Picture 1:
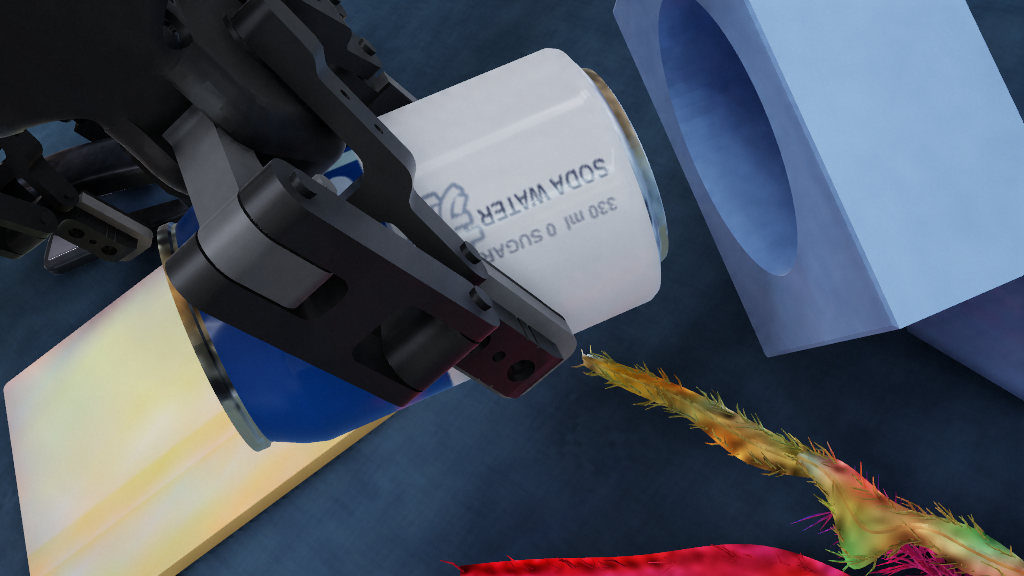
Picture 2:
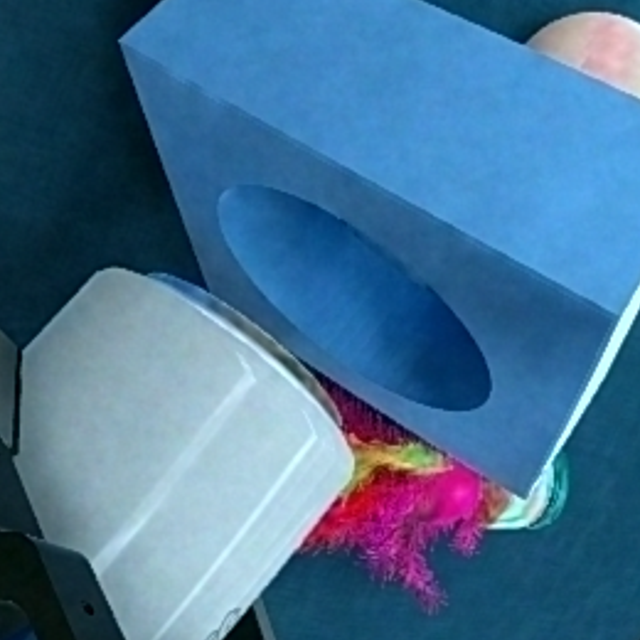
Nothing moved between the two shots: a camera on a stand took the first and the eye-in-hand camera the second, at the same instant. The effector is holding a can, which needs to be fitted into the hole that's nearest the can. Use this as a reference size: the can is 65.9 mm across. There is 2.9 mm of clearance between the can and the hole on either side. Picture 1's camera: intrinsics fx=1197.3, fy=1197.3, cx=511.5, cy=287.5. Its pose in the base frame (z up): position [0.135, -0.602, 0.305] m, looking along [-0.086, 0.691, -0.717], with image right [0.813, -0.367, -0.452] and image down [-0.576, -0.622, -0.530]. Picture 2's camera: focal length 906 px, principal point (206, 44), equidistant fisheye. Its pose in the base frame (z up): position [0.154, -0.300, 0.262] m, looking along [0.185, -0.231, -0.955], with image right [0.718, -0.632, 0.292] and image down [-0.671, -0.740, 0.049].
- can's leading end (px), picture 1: (624, 164)
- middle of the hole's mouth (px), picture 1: (723, 136)
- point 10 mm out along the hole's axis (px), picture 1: (684, 152)
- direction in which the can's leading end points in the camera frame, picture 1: [0.91, -0.39, 0.10]
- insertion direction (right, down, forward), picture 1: [0.92, -0.39, 0.07]
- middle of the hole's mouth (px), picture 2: (347, 306)
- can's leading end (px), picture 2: (242, 353)
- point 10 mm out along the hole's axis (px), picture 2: (318, 341)
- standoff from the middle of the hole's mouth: 22.5 mm
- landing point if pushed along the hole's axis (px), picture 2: (310, 274)
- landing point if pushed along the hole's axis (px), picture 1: (708, 129)

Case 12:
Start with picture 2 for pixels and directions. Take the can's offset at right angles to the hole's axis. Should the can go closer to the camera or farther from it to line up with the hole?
Farther

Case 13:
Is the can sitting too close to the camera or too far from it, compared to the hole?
Too close

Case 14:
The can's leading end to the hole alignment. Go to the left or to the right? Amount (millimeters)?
right, 10.4 mm

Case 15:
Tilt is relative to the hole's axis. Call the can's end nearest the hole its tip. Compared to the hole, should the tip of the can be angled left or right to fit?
Right.

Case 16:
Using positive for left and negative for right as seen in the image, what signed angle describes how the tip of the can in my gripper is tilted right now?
2°
